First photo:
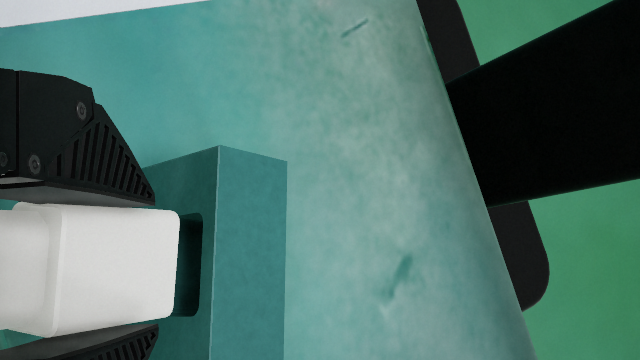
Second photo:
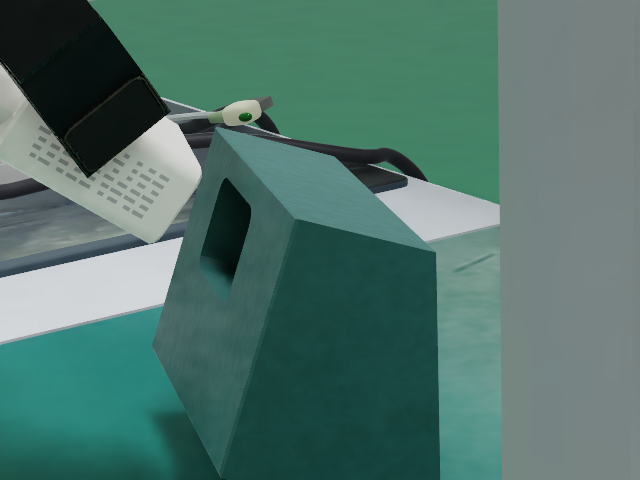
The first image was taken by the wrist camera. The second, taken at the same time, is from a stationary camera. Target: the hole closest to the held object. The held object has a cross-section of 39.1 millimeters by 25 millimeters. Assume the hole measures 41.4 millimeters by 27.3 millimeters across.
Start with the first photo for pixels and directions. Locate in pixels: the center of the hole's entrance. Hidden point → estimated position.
(181, 264)
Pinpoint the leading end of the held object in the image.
(152, 261)
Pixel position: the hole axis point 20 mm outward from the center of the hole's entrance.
(137, 261)
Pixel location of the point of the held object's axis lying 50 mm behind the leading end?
(37, 267)
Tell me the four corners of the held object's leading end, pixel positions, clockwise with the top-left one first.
(131, 207), (182, 211), (174, 318), (123, 310)
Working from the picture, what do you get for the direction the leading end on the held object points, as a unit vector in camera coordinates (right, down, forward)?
[0.45, 0.08, 0.89]
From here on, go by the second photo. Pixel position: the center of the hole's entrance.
(224, 238)
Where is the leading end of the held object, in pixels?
(166, 184)
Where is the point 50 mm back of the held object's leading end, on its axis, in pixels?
(11, 94)
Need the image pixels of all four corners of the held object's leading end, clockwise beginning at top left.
(178, 121), (207, 175), (154, 251), (127, 193)
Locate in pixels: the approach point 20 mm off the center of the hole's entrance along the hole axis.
(154, 222)
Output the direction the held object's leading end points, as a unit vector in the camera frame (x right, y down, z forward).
[0.78, 0.46, 0.44]
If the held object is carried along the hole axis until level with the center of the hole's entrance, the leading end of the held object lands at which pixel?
(236, 201)
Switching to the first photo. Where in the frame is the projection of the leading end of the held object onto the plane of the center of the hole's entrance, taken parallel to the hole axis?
(197, 264)
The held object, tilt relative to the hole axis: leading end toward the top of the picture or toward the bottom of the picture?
Up
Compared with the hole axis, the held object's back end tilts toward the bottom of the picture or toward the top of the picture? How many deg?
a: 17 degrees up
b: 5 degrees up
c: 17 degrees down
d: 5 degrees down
d
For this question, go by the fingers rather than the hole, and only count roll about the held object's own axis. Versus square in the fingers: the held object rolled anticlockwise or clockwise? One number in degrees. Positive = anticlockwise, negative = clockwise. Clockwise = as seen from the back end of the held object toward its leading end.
-8
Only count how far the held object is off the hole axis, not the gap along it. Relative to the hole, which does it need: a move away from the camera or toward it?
away
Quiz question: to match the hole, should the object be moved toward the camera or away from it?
Away from it
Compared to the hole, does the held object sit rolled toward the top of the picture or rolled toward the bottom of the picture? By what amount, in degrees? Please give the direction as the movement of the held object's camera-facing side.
Down, 8 degrees
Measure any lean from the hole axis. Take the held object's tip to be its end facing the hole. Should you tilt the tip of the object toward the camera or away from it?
toward
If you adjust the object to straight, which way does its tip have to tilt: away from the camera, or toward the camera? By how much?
Toward the camera, 17 degrees
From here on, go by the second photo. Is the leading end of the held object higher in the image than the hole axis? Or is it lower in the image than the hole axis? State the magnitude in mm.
Higher, 10.6 mm
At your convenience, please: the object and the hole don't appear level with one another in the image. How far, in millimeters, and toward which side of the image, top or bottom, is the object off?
Toward the top, 10.6 mm
